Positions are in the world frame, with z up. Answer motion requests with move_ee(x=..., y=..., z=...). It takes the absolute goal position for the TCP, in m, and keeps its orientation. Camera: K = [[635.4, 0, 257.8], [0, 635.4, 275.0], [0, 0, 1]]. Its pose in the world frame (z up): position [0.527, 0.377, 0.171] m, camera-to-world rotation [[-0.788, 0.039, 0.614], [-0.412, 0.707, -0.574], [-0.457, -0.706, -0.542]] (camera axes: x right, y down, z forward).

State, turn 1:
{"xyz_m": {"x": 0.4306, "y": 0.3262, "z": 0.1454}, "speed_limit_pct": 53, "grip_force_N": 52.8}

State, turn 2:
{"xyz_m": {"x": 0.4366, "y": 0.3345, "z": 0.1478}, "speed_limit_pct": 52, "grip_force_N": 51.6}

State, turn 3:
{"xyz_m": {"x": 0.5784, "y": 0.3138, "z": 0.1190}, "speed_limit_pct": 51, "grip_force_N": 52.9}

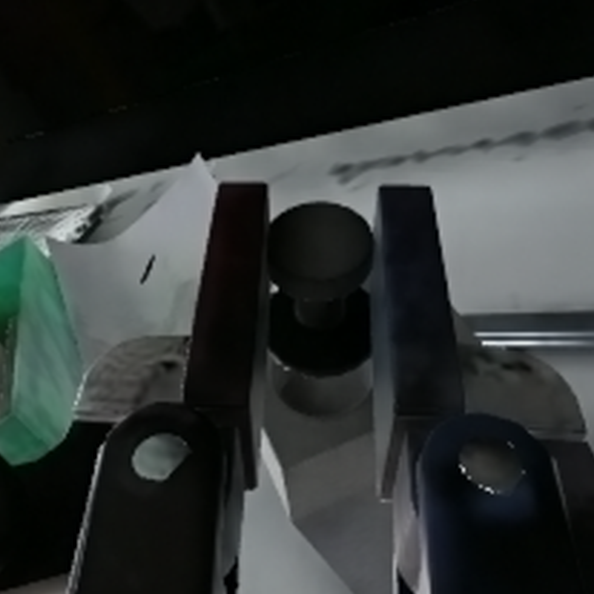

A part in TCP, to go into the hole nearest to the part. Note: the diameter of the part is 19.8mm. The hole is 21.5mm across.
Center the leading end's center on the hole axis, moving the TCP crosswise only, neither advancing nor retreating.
move_ee(x=0.5825, y=0.3043, z=0.1207)
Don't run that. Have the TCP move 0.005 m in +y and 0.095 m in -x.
move_ee(x=0.4834, y=0.3188, z=0.1190)
